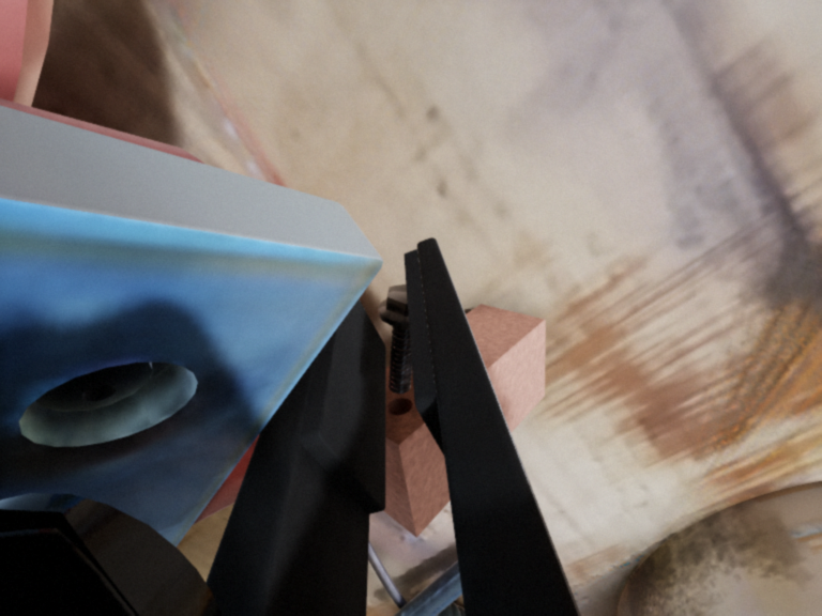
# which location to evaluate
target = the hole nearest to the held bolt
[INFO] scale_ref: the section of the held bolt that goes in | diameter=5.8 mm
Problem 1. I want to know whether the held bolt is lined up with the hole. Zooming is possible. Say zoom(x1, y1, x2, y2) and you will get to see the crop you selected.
zoom(280, 290, 460, 470)
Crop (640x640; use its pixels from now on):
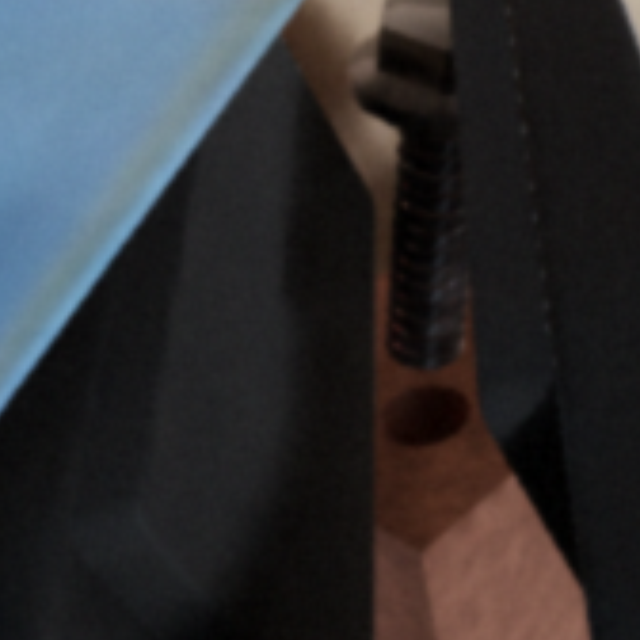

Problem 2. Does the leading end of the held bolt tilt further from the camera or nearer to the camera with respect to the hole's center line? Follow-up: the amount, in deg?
further, 6 degrees

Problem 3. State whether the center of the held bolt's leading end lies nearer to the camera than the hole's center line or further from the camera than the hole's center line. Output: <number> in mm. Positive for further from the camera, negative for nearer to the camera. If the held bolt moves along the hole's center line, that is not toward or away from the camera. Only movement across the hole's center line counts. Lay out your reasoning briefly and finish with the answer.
Leading end at (423, 351), hole at (424, 415)
Gap along the axis ≈ 2.3 mm
Pushed straight in, it lands at (427, 376)
Its miss has a component of 37.0 px further from the camera
Scale that way ≈ 8.77 px/mm
Offset = 37.0 / 8.77 = 4.2 mm
So: 4.2

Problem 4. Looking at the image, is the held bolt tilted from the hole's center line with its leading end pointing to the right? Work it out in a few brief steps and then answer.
Leading end at (423, 351)
20 mm back along its center line: (442, 115)
If it were straight, that would be at (379, 107)
The difference has a component of 59.6 px to the right
At about 15.19 px/mm, that's 59.6 / 15.19 = 3.9 mm
Its tail end leans asin(3.9 / 20) = 11° that way, so its leading end points to the left
So: no

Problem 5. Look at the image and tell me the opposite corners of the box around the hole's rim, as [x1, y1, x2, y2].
[379, 385, 470, 446]

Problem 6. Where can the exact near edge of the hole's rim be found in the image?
(430, 445)

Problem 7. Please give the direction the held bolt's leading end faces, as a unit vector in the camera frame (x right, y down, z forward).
[-0.08, 0.87, 0.49]
